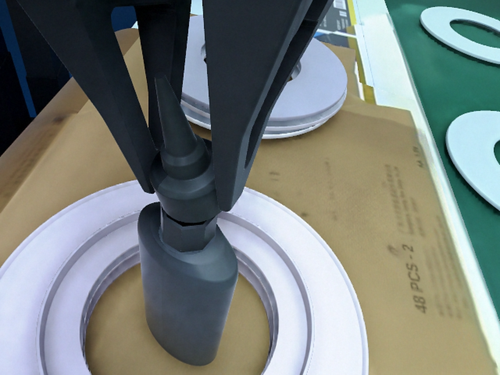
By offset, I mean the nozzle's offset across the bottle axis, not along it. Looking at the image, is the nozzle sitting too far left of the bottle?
No

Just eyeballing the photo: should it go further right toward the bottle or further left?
It should go further left.

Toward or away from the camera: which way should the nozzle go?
Toward the camera

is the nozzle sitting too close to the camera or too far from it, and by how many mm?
too far from the camera, 4.0 mm

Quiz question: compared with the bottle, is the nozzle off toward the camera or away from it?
Away from it

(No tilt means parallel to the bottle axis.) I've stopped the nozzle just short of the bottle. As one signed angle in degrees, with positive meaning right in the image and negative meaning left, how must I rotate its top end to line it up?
13°

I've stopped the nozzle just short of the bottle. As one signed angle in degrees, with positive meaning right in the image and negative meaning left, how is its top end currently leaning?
-13°

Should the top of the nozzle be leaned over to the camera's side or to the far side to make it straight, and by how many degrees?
To the far side, 9 degrees.

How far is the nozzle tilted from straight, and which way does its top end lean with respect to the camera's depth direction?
9 degrees, top end toward the camera

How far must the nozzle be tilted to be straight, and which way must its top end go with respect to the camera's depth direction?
9 degrees, top end away from the camera
